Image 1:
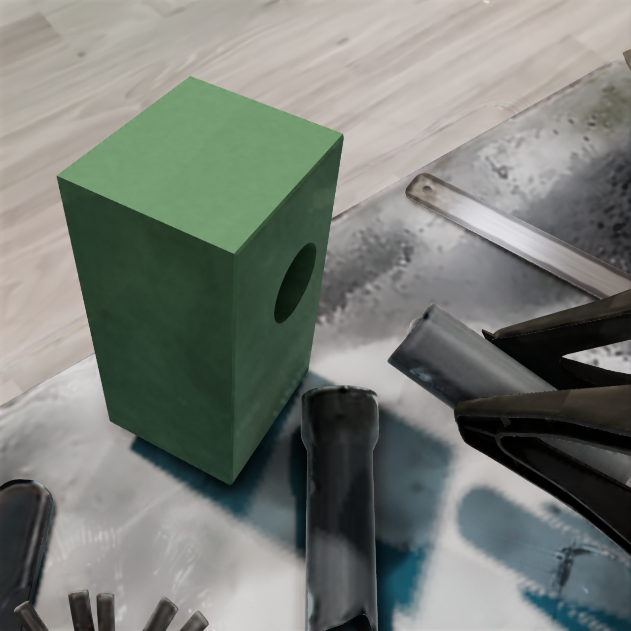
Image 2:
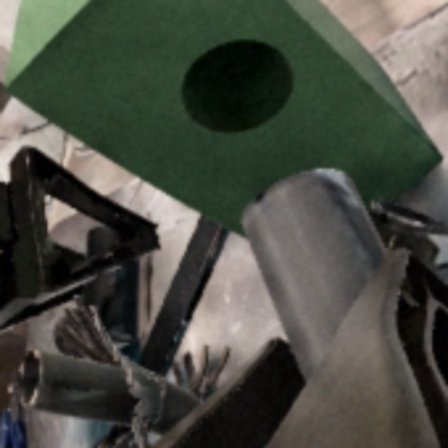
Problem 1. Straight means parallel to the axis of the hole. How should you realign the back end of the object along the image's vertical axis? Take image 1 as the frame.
Tilt it up
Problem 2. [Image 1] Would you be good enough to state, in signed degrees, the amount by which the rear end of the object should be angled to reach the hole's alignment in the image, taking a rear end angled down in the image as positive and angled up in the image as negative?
-12°
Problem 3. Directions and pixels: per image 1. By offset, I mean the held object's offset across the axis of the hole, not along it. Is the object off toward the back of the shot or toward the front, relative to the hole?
Toward the back
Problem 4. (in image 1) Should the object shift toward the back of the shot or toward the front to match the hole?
Toward the front
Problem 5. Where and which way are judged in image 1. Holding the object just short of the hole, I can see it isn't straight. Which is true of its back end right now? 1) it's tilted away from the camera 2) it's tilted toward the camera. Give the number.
1
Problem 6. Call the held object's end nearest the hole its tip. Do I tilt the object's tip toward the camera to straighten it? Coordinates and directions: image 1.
No.
